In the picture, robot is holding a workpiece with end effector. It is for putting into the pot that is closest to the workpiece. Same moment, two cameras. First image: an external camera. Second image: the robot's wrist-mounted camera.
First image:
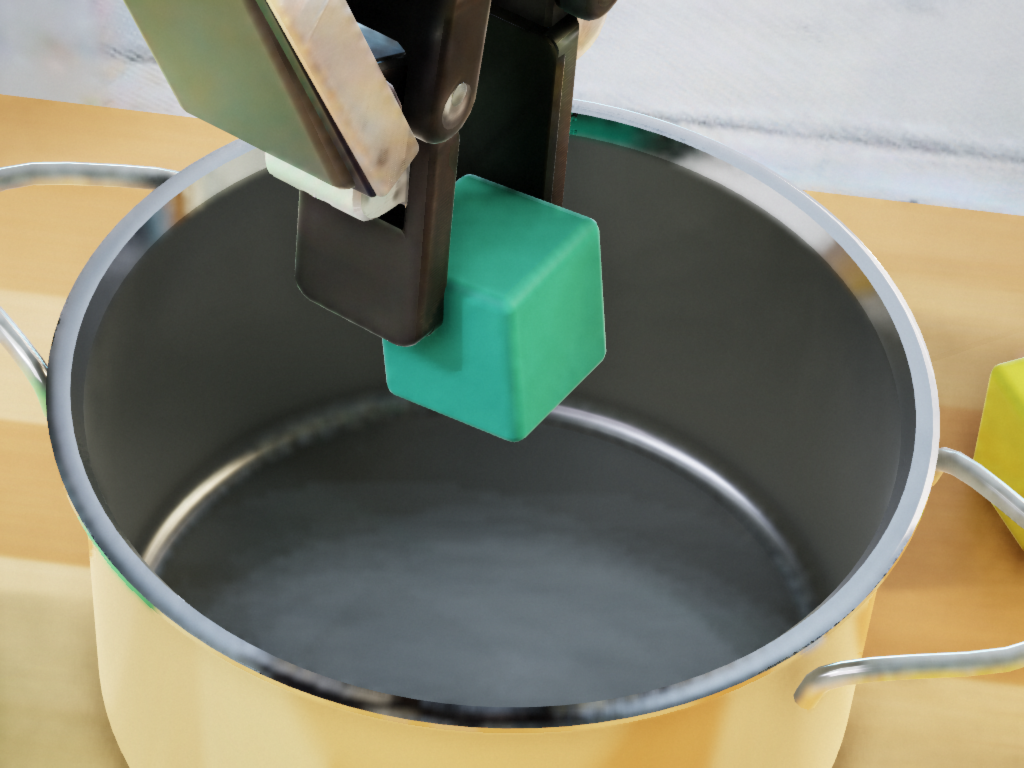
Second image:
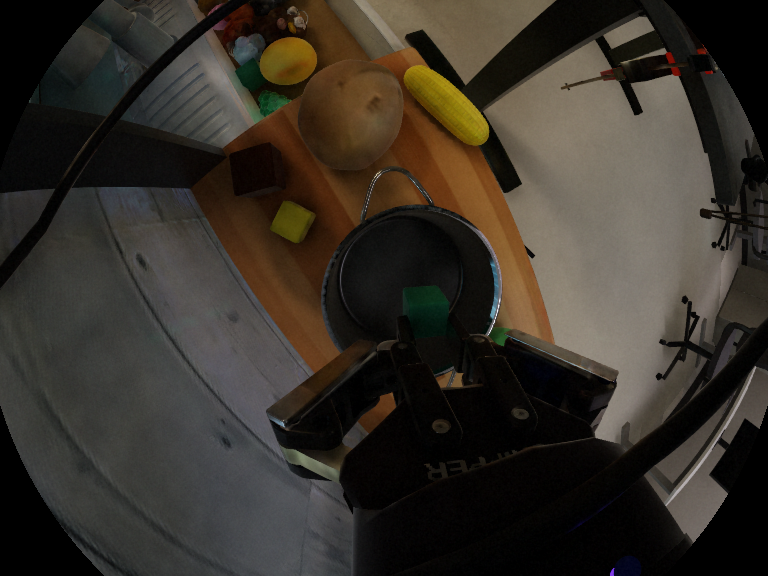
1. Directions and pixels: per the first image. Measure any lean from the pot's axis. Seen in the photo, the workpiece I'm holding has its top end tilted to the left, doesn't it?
Yes

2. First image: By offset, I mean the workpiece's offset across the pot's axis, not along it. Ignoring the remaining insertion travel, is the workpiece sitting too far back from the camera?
No.

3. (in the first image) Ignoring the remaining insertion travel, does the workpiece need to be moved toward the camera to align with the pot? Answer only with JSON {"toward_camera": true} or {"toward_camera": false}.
{"toward_camera": false}

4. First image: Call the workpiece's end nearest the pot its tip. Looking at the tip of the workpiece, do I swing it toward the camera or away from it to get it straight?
Away
